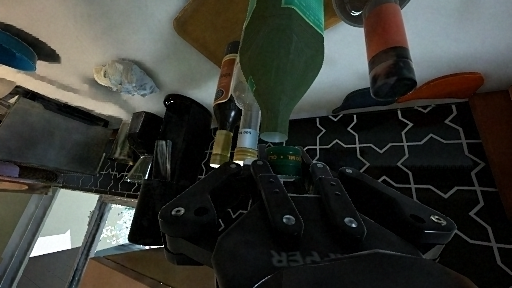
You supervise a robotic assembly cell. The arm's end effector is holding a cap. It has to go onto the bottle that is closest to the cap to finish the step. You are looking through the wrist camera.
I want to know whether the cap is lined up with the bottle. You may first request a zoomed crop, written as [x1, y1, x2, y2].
[210, 110, 310, 210]
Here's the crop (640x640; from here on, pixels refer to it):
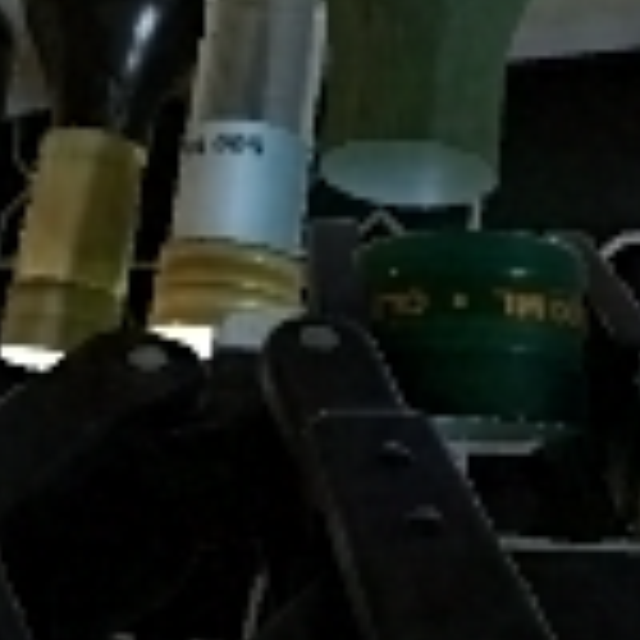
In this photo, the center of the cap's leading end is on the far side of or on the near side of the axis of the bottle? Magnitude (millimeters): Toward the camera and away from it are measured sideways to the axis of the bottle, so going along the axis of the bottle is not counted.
Hard to tell from this view: probably between 7 mm to the near side and 4 mm to the far side. A closer look or another angle would help.
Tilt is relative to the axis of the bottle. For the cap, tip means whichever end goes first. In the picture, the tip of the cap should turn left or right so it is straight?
right
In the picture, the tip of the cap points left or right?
left
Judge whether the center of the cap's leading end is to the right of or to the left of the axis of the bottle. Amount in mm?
Right, 9 mm
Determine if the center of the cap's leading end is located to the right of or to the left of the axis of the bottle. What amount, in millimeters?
Right, 9 mm
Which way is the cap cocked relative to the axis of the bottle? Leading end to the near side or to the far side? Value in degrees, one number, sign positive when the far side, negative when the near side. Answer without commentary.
-4
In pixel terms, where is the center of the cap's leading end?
[466, 256]
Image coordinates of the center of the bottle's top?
[407, 175]
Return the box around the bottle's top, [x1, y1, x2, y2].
[317, 138, 498, 207]
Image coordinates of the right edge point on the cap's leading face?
[584, 258]
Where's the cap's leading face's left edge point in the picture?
[350, 254]
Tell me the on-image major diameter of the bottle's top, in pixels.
181 px
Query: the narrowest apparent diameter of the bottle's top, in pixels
67 px
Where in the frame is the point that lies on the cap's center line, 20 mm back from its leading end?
[465, 406]
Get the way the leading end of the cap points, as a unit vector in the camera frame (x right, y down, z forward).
[0.04, -0.96, 0.26]
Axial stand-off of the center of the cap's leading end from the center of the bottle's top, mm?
12 mm
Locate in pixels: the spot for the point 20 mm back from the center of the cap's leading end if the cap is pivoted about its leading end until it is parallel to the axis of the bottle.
[455, 403]
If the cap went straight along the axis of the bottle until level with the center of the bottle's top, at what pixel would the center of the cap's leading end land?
[471, 173]
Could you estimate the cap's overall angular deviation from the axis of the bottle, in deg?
6°
